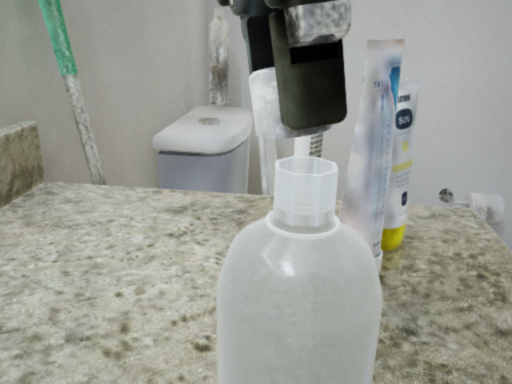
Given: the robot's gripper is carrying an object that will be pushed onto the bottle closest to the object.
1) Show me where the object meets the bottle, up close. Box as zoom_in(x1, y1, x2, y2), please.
zoom_in(220, 90, 370, 240)
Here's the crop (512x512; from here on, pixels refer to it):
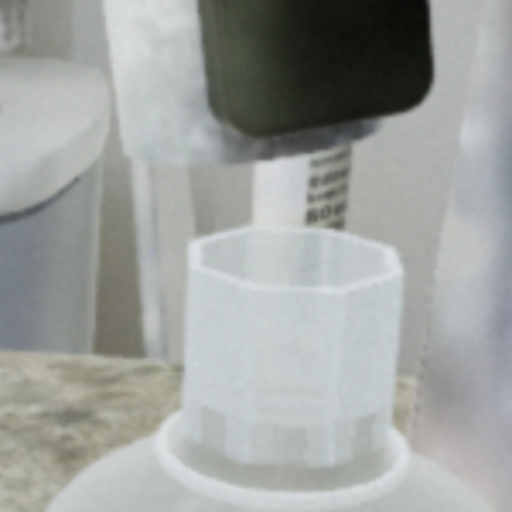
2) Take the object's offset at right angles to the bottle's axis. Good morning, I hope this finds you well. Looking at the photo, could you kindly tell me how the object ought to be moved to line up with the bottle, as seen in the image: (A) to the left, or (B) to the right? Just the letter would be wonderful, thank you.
B
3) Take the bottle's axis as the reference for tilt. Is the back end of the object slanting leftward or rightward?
It slants leftward.
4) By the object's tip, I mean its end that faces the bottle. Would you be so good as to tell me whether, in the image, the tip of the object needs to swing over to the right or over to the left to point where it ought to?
It needs to swing 9° over to the left.
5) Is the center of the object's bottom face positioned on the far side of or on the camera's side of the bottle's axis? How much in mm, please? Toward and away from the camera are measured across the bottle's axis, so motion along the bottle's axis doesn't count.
11 mm to the far side
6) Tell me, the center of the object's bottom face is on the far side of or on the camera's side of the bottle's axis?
Far side
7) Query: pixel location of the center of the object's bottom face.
[254, 133]
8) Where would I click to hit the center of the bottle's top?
[293, 255]
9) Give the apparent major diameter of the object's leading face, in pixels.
266
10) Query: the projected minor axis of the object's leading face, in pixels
54
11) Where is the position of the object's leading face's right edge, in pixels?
[388, 118]
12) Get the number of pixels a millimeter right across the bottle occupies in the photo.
9.8
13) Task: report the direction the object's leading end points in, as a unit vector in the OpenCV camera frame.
[0.13, 0.94, 0.32]
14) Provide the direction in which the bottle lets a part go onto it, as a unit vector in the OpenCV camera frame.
[-0.03, 0.94, 0.35]
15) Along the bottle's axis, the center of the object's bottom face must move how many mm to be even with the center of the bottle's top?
10 mm
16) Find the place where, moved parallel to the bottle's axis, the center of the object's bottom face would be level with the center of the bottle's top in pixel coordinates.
[249, 223]
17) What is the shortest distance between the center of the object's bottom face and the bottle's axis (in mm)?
12
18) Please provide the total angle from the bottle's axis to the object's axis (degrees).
9
